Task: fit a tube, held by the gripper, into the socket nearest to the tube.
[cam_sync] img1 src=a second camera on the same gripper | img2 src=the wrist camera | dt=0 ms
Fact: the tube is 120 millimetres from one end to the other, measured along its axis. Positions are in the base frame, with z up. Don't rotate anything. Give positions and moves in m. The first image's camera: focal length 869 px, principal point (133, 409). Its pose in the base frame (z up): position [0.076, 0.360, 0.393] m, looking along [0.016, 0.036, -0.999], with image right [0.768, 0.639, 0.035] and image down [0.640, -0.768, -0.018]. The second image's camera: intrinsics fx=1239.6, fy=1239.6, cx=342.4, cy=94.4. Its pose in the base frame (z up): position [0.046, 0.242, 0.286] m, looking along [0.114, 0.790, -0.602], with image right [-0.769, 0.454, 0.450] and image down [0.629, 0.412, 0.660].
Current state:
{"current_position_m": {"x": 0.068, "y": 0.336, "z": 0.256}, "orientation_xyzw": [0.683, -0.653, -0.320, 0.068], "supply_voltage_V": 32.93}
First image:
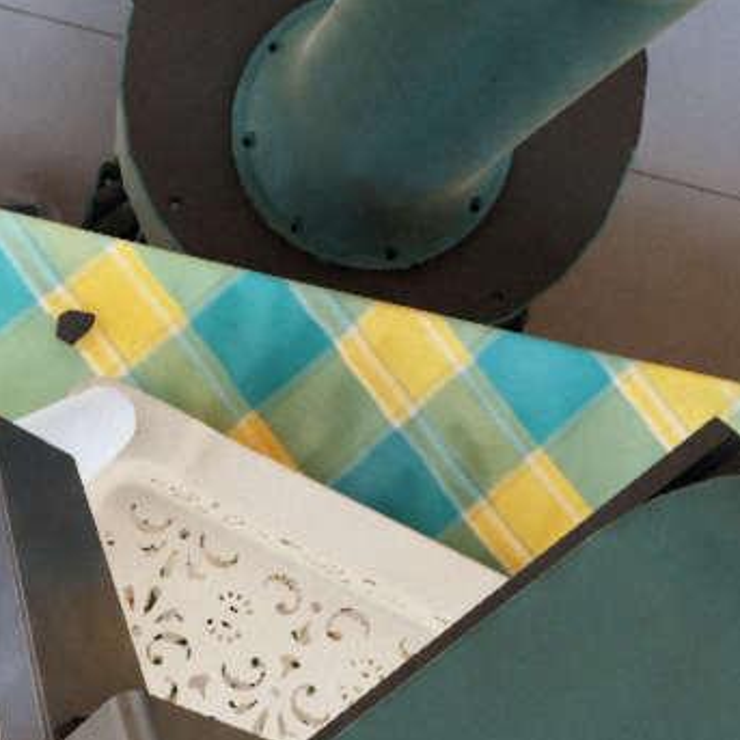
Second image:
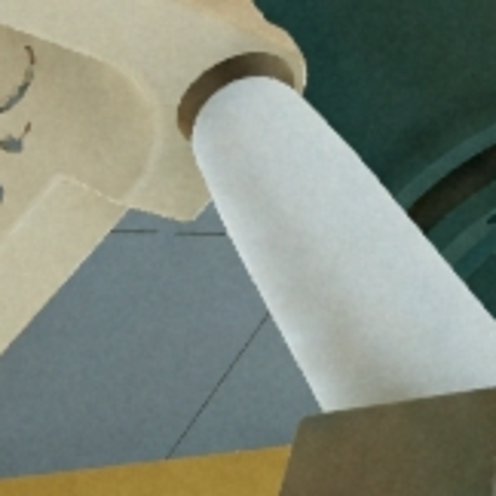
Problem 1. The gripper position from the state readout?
{"x": 0.068, "y": 0.336, "z": 0.256}
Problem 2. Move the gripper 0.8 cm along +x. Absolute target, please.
{"x": 0.076, "y": 0.336, "z": 0.256}
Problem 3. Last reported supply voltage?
32.93 V
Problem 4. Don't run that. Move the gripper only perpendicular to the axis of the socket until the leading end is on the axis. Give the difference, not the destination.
{"x": -0.001, "y": 0.000, "z": 0.000}
